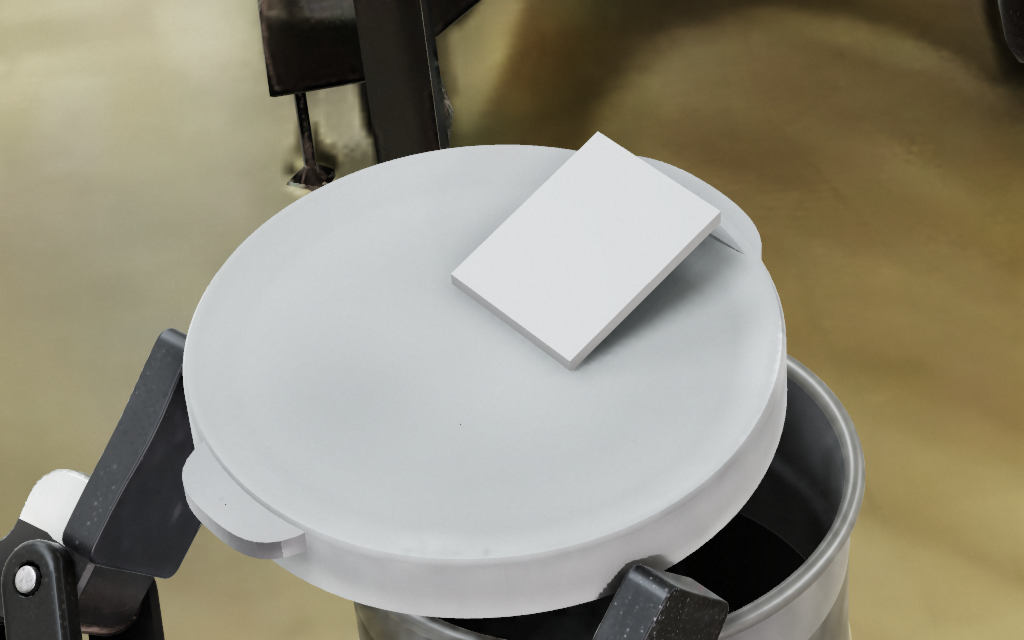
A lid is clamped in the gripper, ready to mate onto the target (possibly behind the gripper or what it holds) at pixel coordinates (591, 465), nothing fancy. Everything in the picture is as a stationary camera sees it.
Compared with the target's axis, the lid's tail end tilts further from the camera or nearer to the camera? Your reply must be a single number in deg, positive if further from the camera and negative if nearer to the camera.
-7
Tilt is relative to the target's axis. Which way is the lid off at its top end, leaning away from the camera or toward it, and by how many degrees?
Toward the camera, 7°
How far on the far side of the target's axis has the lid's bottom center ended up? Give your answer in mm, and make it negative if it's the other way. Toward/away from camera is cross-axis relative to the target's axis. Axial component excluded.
-5.2
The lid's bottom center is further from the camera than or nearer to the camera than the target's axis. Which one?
nearer
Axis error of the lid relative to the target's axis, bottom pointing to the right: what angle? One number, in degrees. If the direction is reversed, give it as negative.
-1
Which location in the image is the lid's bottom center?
(488, 396)
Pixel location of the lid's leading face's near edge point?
(505, 624)
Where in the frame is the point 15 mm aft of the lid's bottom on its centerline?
(481, 321)
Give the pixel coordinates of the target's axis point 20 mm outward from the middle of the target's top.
(582, 361)
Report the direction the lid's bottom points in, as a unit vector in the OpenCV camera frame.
[0.06, 0.73, 0.68]
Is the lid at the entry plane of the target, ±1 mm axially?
no
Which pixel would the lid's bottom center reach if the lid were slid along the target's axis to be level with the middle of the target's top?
(499, 495)
